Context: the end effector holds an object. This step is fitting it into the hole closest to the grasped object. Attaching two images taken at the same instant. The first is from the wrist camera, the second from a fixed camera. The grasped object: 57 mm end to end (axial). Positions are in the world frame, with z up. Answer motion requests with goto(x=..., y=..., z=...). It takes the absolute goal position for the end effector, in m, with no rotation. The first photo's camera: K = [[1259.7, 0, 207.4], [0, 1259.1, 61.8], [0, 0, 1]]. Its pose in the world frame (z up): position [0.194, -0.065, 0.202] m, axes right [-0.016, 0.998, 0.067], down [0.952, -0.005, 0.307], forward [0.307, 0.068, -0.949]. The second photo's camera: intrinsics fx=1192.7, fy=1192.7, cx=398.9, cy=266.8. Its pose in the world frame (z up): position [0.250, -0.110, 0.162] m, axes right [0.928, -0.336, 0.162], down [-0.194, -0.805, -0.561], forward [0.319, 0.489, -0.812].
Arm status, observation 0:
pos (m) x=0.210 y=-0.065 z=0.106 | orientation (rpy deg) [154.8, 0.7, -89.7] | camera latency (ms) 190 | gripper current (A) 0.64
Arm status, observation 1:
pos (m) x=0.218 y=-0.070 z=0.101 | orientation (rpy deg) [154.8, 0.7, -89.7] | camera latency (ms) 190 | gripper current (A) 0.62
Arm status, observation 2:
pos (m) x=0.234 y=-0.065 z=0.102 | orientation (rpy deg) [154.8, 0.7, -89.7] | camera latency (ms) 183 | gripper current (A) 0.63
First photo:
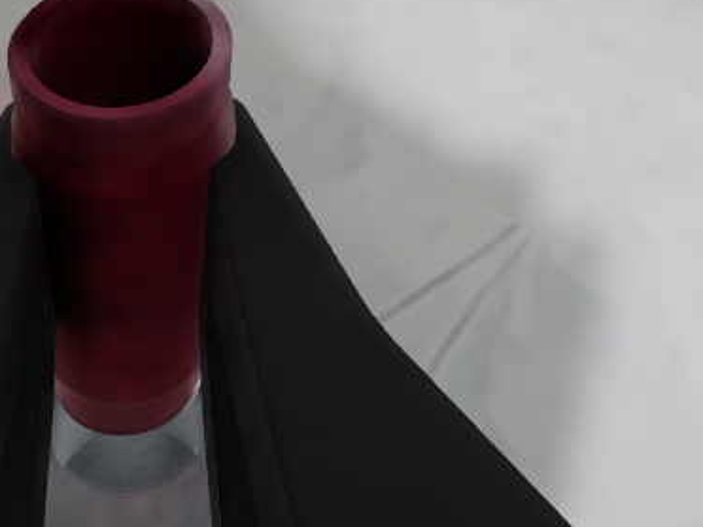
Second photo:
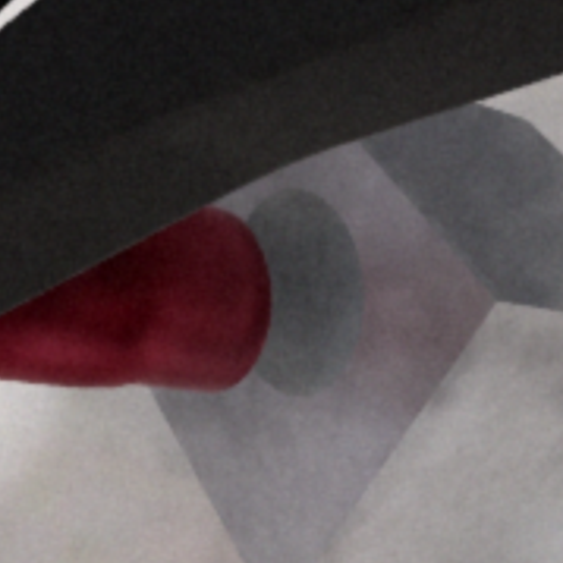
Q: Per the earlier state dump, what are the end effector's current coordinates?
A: x=0.234 y=-0.065 z=0.102

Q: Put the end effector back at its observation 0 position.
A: goto(x=0.210, y=-0.065, z=0.106)

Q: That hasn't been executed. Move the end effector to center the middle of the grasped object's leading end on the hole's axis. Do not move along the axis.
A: goto(x=0.235, y=-0.065, z=0.104)
